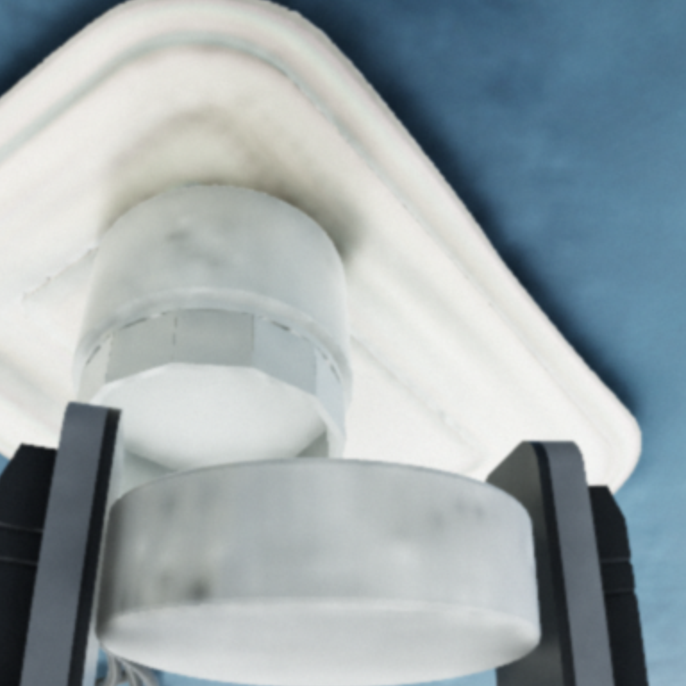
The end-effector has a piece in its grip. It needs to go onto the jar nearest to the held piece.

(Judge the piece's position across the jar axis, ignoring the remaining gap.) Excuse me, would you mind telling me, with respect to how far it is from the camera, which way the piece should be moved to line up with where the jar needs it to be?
Farther from the camera
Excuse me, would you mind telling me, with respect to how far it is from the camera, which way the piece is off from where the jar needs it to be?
Too near the camera
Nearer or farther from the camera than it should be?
nearer
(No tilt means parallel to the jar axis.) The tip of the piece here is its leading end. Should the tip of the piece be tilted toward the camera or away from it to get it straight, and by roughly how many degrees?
Away from the camera, 14°
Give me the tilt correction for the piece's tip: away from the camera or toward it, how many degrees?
Away from the camera, 14°
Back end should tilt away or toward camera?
toward
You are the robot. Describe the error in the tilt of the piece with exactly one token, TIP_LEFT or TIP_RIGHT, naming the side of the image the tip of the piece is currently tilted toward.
TIP_RIGHT
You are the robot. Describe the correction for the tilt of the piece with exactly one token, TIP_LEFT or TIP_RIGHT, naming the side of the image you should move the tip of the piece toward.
TIP_LEFT
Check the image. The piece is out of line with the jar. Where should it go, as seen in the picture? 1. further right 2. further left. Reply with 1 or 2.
2
